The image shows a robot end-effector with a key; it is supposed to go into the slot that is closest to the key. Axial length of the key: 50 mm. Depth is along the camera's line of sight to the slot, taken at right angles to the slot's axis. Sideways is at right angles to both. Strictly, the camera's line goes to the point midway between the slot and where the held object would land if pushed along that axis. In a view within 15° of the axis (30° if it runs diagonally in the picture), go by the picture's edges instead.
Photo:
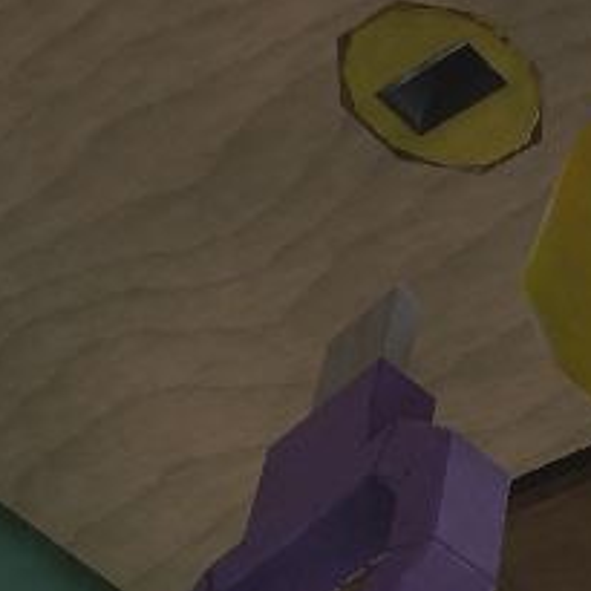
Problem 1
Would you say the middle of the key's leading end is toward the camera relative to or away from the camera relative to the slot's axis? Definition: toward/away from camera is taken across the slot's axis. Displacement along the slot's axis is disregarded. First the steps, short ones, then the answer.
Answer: Leading end at (377, 309), slot at (440, 88)
Gap along the axis ≈ 21.2 mm
Pushed straight in, it lands at (444, 147)
Its miss has a component of 53.1 px away from the camera
Scale that way ≈ 7.84 px/mm
Offset = 53.1 / 7.84 = 6.8 mm
Final answer: Away
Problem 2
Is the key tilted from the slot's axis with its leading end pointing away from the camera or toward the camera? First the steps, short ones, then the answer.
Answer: Leading end at (377, 309)
30 mm back along its center line: (322, 550)
If it were straight, that would be at (263, 589)
The difference has a component of 48.0 px toward the camera
At about 7.4 px/mm, that's 48.0 / 7.4 = 6.5 mm
Its rear end leans asin(6.5 / 30) = 13° that way, so its leading end points away from the camera
Final answer: Away
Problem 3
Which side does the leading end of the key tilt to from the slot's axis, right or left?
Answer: Left
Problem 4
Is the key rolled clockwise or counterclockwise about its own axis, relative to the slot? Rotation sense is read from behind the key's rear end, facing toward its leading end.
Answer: Counterclockwise
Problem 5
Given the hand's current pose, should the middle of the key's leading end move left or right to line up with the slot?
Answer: Left
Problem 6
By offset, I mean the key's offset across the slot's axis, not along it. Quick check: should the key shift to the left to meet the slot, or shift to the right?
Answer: It should shift to the left.
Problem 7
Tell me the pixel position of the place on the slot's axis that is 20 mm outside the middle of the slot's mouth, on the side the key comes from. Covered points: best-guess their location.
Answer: (375, 240)
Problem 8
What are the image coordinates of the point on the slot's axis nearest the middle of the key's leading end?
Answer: (371, 250)
